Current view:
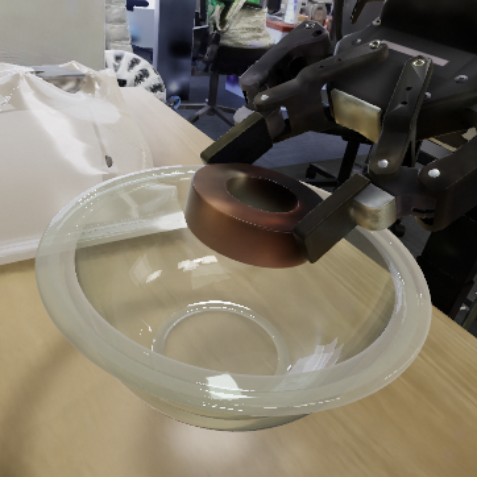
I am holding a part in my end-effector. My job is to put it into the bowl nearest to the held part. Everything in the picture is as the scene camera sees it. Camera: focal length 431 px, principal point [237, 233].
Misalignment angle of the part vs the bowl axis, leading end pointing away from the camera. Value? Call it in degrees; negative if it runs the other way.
-2.5
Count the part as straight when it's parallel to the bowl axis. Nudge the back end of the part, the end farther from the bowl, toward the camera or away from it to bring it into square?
Toward the camera
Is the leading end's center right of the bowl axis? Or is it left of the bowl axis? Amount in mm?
4.1 mm right
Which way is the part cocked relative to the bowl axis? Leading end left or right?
Left
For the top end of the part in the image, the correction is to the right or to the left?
left
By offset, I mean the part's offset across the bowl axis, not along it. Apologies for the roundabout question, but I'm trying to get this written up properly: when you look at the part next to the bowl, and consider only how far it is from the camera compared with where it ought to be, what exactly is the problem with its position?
It's too far from the camera
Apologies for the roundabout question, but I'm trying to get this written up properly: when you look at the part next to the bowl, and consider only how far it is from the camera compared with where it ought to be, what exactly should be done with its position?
Move it closer to the camera
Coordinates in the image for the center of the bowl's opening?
[240, 241]
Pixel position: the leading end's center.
[251, 227]
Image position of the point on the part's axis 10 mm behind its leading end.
[257, 209]
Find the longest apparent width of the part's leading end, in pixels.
139
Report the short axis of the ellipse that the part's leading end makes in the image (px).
66
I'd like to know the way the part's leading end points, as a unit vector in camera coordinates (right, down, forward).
[-0.24, 0.83, 0.49]
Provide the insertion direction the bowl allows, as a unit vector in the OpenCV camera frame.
[-0.14, 0.83, 0.53]
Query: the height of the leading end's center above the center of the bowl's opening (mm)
5.9
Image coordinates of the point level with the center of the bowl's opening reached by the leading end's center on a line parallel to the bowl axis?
[249, 237]
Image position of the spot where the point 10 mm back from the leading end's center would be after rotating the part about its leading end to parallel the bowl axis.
[255, 209]
